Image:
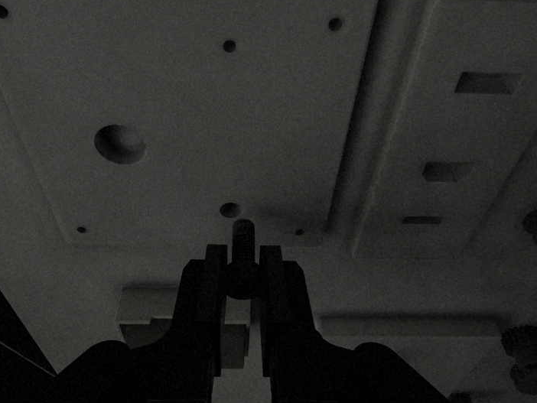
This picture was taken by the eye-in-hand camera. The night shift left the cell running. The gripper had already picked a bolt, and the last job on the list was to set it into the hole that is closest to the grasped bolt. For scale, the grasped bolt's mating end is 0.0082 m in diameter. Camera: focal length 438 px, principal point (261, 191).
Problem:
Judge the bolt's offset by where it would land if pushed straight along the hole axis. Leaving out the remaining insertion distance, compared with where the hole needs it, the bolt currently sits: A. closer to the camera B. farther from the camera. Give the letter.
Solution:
A
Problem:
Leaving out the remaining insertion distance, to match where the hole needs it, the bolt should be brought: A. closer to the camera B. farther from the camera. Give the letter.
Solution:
B
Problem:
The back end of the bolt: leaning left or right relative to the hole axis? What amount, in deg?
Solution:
0°
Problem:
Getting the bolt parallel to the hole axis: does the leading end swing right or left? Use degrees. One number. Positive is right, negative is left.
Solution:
0
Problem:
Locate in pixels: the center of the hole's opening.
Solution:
(231, 210)
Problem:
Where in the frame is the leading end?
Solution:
(243, 225)
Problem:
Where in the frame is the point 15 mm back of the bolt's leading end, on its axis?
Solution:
(243, 257)
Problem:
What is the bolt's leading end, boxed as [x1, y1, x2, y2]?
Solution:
[232, 218, 254, 232]
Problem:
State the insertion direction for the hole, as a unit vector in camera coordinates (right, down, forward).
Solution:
[-0.02, -0.71, 0.71]
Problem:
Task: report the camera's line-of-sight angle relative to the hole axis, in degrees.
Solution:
48
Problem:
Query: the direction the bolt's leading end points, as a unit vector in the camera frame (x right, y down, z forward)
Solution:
[-0.02, -0.71, 0.71]
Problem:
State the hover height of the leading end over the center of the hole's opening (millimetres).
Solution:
10.5
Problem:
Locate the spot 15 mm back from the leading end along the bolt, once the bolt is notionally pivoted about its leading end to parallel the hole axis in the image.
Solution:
(243, 257)
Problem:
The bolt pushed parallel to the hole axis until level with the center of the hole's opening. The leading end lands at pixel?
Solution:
(243, 205)
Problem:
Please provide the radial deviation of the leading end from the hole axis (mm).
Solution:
6.1
